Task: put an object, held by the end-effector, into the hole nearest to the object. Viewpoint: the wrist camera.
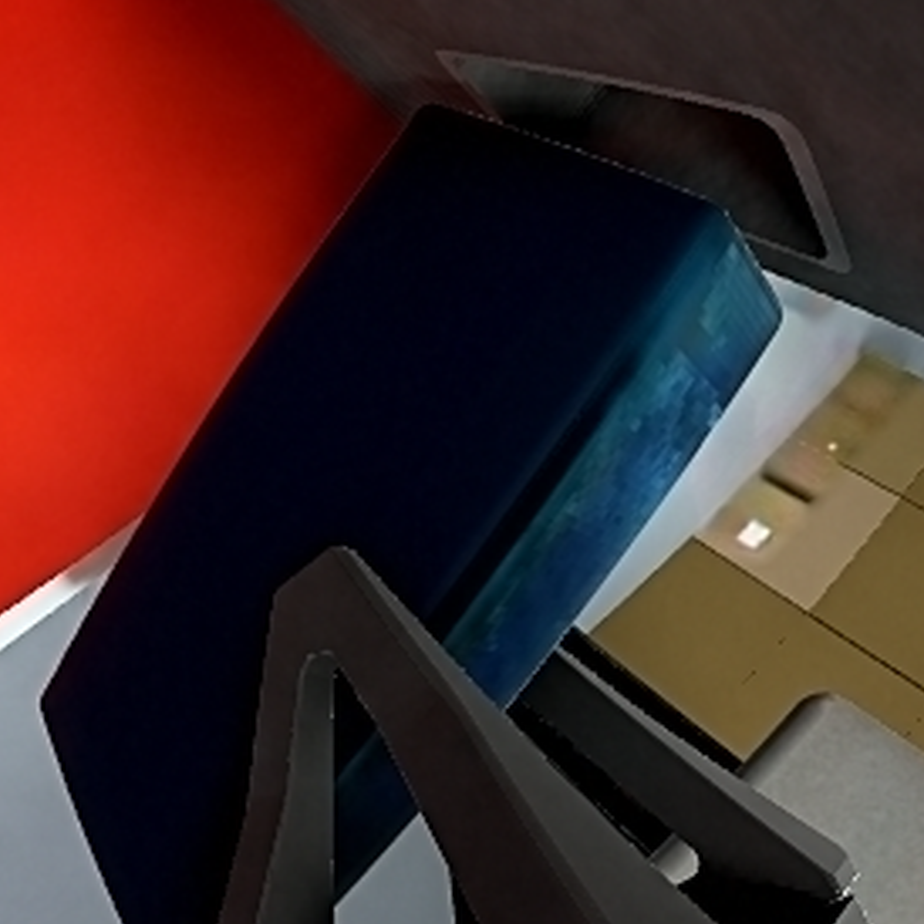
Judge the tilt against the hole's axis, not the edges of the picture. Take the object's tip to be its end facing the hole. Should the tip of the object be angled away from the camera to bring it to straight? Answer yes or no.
yes

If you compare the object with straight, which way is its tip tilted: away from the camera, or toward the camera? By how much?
Toward the camera, 4 degrees

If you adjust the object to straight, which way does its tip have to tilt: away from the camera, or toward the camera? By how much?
Away from the camera, 4 degrees
